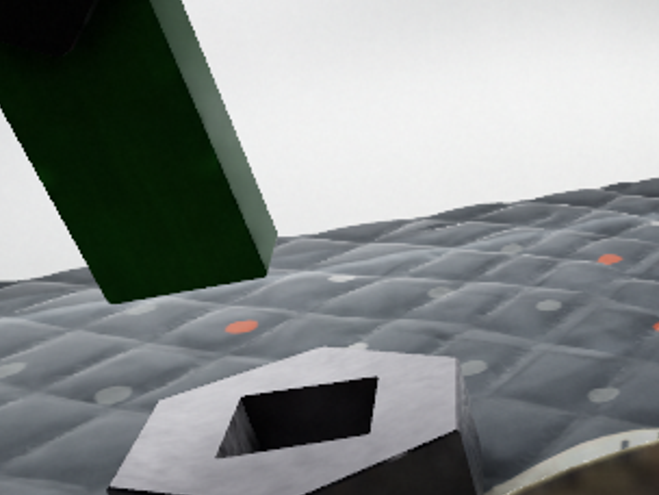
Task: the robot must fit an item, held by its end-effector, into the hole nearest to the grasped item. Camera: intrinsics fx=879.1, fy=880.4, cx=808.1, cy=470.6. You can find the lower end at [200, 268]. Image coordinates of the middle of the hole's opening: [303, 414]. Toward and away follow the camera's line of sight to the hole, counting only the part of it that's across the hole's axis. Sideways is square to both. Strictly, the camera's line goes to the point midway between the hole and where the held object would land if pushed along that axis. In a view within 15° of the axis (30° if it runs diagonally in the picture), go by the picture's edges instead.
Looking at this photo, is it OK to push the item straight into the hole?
No. Swing the item's tail end 3° right, pivoting on its lower end. Turn it 3° clockwise, as seen from its tail end. Move the item 8.0 mm right and 13.0 mm towards the camera. Then slide it straight in.

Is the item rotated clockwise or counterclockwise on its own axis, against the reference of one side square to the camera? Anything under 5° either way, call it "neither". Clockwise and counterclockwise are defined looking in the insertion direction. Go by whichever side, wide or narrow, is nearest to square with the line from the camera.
clockwise

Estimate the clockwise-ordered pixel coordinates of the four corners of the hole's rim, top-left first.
[241, 395], [379, 375], [369, 434], [213, 459]

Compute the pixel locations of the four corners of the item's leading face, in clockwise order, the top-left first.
[137, 259], [279, 235], [268, 278], [108, 307]

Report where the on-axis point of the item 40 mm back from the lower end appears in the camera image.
[102, 61]

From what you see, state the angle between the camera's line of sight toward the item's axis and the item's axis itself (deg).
73°

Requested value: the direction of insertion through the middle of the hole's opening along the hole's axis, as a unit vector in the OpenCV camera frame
[0.01, 0.84, 0.55]

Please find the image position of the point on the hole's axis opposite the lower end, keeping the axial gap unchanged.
[252, 278]

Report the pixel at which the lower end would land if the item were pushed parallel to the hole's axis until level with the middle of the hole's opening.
[254, 401]
